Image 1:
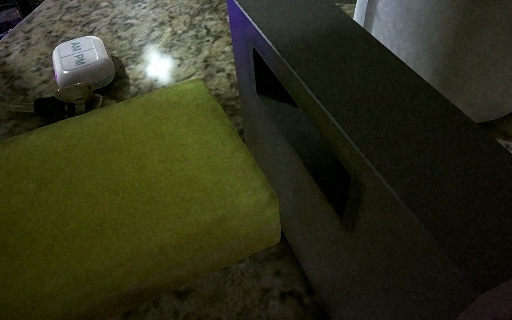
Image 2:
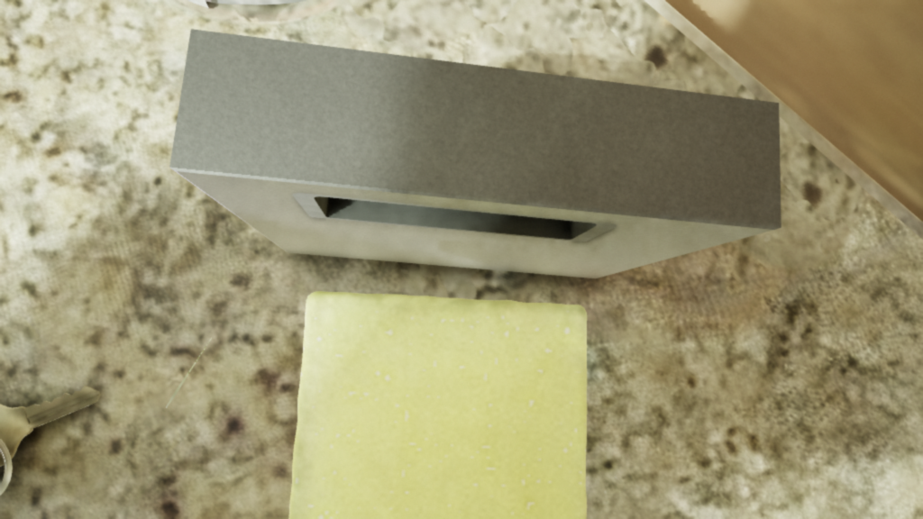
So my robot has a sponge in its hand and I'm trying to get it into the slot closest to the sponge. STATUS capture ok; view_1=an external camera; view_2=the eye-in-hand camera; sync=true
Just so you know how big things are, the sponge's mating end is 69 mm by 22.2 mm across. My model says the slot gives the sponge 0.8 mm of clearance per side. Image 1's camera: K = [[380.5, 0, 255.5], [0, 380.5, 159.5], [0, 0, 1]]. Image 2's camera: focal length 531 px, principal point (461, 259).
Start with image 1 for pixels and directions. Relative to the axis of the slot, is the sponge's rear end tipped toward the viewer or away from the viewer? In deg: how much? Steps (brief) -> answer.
Leading end at (238, 147)
50 mm back along its center line: (93, 201)
If it were straight, that would be at (93, 199)
The difference has a component of 1.0 px toward the viewer
At about 0.7 px/mm, that's 1.0 / 0.7 = 1.4 mm
Its rear end leans asin(1.4 / 50) = 2° that way, so its leading end points away from the viewer
Answer: toward, 2 degrees
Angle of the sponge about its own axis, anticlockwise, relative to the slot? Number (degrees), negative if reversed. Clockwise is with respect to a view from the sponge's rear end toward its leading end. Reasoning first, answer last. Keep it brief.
Across its leading end, its midline runs from (234, 122) to (242, 168)
Matched to the slot, that would run from (235, 124) to (241, 167)
So it's rolled about 5° anticlockwise
Answer: +5
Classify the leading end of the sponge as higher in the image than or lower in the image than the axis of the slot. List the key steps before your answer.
Leading end at (238, 147), slot at (293, 125)
Gap along the axis ≈ 20.7 mm
Pushed straight in, it lands at (292, 127)
Its miss has a component of 2.4 px toward the bottom of the picture
Scale that way ≈ 2.82 px/mm
Offset = 2.4 / 2.82 = 0.9 mm
Answer: lower
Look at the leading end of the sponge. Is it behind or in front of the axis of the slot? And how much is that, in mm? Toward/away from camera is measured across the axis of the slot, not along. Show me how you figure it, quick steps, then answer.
Image 1: leading end at (238, 147), slot at (293, 125)
Image 2: leading end at (447, 298), slot at (455, 220)
Let g be the gap along the axis, d the offset away from image 1's camera, and s the offset downward in image 1
s ≈ 0.9 mm
In image 1 it looks 20.1 mm out along the axis: 0.95 g + 0.32 d = 20.1
In image 2 it looks -0.7 mm across the axis (right is positive): -0.73 d + 0.68 s = -0.7
Solving: g = 20.6 mm, d = 1.8 mm
Answer: behind, 1.8 mm
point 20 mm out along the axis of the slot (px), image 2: (450, 295)
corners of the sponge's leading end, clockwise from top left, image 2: (306, 289), (587, 300), (566, 306), (326, 296)
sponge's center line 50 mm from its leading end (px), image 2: (439, 500)
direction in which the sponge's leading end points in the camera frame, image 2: [0.04, -0.99, 0.15]
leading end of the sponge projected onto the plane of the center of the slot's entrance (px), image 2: (453, 221)
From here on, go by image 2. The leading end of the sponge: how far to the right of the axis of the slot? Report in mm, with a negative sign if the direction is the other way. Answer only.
-0.7
